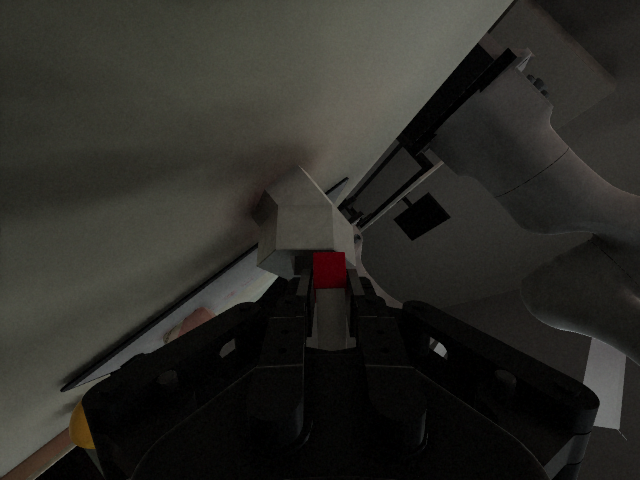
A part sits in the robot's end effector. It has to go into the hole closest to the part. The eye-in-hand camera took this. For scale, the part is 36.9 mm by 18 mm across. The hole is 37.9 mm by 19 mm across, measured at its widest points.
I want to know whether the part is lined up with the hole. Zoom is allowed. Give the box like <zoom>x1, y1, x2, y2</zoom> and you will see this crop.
<zoom>230, 200, 420, 390</zoom>
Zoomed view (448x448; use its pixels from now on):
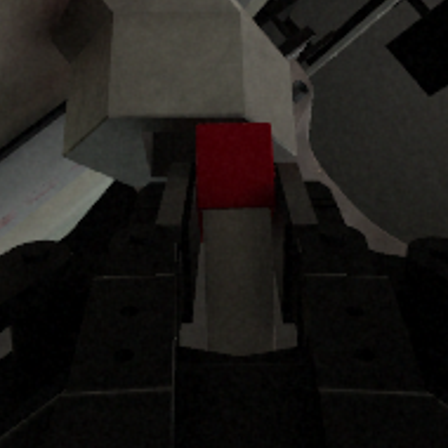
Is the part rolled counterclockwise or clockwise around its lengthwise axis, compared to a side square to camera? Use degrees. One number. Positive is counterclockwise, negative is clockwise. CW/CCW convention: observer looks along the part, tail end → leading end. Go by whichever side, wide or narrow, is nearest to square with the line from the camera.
-2
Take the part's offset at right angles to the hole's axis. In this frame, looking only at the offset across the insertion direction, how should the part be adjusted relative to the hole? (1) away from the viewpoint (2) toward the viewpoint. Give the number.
1
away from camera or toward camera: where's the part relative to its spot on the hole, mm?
toward camera, 13 mm
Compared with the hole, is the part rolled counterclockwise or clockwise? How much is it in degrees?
1° counterclockwise
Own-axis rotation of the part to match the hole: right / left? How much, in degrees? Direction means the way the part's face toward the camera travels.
1° right
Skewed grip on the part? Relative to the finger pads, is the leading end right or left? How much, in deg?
1° left
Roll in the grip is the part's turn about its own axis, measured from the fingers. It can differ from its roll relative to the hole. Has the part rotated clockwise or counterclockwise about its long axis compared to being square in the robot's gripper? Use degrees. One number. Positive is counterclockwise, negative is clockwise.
-1
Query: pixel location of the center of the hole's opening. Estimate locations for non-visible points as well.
(179, 156)
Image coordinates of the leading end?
(231, 149)
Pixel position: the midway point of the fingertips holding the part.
(234, 210)
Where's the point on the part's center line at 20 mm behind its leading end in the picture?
(234, 224)
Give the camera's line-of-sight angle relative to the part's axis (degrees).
69
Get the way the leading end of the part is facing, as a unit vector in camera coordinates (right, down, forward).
[-0.02, -0.90, 0.43]
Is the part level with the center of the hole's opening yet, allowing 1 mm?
No
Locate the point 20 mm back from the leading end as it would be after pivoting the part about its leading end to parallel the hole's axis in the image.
(234, 225)
